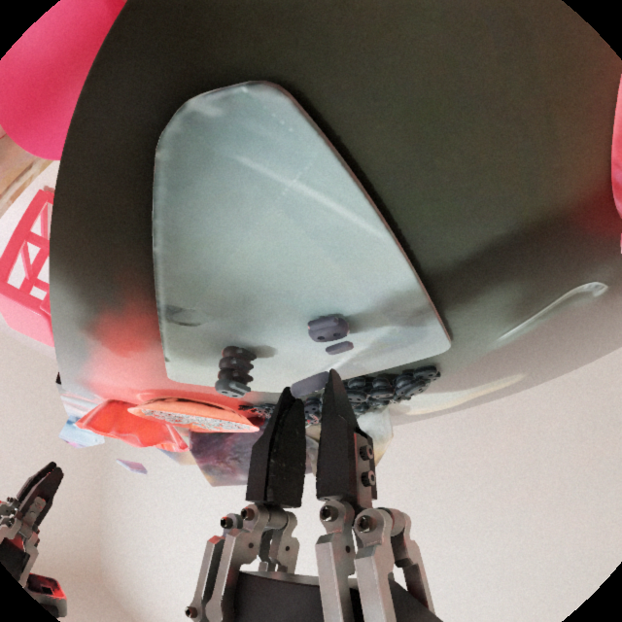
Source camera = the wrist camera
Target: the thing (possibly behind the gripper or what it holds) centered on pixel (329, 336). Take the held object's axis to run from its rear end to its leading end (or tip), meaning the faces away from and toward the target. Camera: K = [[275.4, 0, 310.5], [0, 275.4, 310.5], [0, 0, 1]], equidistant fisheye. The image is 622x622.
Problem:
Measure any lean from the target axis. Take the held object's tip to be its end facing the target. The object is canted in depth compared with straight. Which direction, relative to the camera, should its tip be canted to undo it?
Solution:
Away from the camera

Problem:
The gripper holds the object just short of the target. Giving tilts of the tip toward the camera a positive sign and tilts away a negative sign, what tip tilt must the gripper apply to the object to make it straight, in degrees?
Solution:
-15°

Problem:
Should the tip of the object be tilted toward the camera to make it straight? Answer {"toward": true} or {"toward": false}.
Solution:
{"toward": false}

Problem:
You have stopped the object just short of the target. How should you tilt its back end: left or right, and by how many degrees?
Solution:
Left, 19°

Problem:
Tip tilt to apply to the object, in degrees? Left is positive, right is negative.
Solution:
-19°

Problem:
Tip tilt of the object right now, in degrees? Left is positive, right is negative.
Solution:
+19°

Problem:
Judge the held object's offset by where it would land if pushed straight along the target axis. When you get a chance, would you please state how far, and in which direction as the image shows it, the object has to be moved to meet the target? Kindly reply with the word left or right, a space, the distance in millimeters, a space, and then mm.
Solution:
right 10.6 mm
